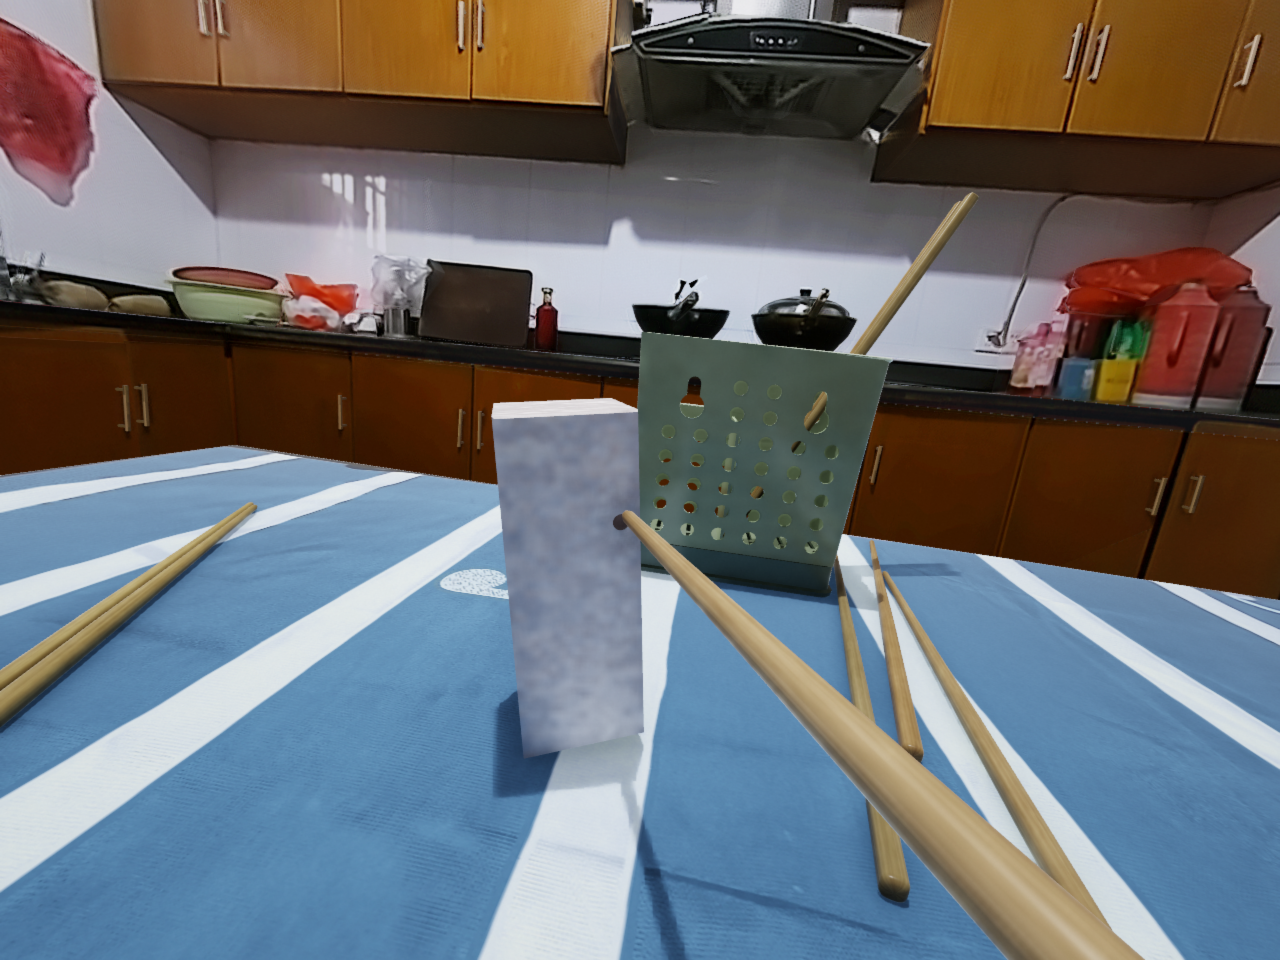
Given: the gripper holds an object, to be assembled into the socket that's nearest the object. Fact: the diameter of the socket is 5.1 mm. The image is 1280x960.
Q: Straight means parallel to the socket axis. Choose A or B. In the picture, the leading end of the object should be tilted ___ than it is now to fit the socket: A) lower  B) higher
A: B
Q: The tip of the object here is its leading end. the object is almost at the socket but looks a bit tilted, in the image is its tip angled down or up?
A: its tip is angled down.
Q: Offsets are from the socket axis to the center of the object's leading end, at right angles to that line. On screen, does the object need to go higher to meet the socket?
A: No
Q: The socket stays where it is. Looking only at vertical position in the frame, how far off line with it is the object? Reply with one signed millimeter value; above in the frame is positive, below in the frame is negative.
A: +3.1 mm
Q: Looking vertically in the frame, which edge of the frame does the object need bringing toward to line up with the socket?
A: The bottom edge
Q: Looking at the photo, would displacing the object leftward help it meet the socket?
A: Yes
